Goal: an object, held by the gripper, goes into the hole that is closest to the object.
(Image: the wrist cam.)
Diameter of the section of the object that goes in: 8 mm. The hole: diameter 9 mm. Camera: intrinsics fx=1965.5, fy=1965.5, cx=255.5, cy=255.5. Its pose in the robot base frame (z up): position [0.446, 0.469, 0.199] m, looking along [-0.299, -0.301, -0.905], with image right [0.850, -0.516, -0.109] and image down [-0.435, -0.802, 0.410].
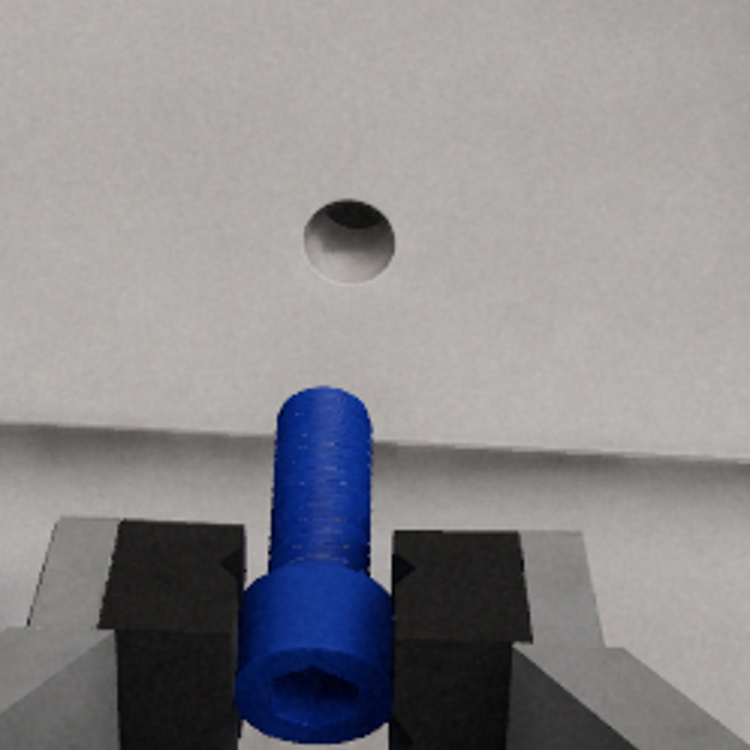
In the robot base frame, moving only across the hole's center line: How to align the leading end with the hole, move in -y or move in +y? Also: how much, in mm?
+y, 2 mm
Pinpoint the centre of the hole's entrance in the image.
[349, 243]
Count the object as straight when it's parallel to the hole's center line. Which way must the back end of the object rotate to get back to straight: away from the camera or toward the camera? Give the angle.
Toward the camera, 18°
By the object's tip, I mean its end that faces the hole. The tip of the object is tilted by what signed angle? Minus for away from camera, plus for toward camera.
+18°
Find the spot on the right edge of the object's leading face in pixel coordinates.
[372, 424]
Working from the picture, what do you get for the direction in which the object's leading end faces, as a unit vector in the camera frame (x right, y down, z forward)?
[0.05, -0.67, 0.74]
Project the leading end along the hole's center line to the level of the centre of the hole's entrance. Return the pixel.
[350, 258]
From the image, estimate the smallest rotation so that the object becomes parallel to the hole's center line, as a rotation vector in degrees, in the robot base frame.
[-17, 7, 0]
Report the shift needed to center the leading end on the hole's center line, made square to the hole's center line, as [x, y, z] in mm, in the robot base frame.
[0.8, 1.5, 0.0]
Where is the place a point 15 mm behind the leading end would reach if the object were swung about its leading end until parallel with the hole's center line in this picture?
[309, 513]
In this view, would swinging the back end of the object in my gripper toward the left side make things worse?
No
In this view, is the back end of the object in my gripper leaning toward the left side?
No
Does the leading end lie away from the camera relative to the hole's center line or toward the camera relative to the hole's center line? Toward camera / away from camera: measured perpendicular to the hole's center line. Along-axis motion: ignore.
away
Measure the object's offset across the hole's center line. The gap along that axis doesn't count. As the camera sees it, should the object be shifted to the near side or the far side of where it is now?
the near side
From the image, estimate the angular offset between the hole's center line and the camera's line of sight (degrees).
24 degrees
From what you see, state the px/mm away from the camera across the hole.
9.1
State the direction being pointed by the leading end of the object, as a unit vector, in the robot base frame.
[0.12, 0.29, -0.95]
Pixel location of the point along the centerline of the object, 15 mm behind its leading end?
[319, 559]
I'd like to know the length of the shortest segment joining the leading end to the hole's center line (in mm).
2 mm
